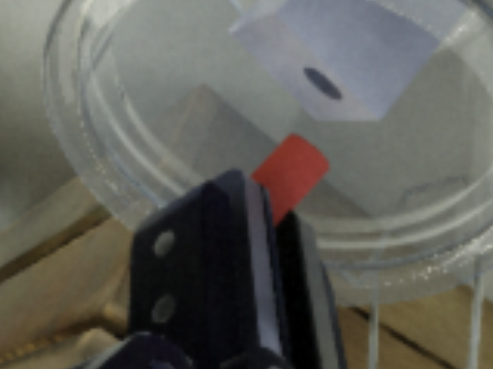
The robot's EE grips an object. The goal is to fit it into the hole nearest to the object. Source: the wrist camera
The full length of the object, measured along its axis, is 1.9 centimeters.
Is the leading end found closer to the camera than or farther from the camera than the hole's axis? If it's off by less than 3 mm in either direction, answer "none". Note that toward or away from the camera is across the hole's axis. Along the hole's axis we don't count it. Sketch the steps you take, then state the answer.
Leading end at (310, 149), hole at (322, 84)
Gap along the axis ≈ 15.5 mm
Pushed straight in, it lands at (364, 86)
Its miss has a component of 25.0 px closer to the camera
Scale that way ≈ 1.62 px/mm
Offset = 25.0 / 1.62 = 15.4 mm
Answer: closer
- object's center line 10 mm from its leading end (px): (274, 191)
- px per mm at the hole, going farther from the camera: 1.5
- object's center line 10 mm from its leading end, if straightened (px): (274, 192)
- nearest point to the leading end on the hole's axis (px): (273, 140)
